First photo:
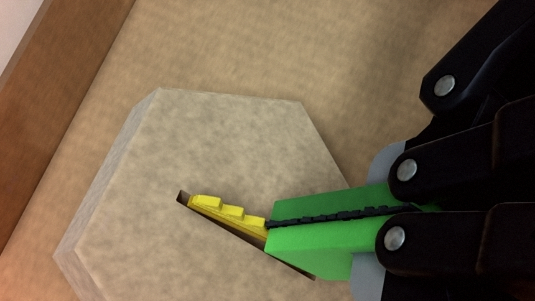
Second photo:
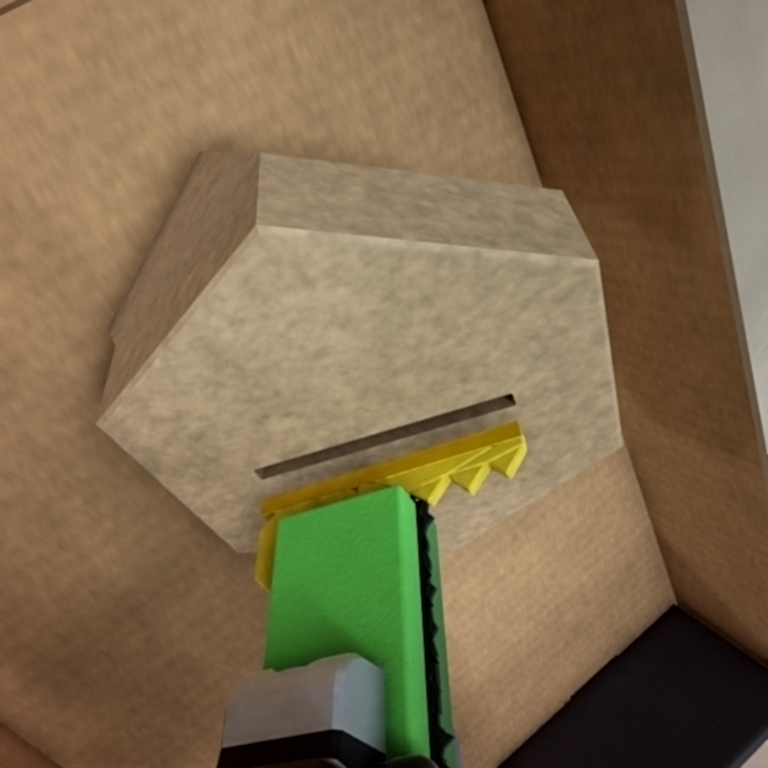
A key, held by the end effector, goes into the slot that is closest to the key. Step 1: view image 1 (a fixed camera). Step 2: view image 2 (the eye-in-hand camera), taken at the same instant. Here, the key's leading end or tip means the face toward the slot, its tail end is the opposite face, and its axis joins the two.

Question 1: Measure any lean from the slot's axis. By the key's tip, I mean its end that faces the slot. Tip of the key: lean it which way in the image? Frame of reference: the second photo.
Left

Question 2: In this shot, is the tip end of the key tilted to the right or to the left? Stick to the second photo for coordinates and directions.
It's tilted to the right.

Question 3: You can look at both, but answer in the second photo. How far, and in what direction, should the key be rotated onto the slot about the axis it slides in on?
6 degrees clockwise
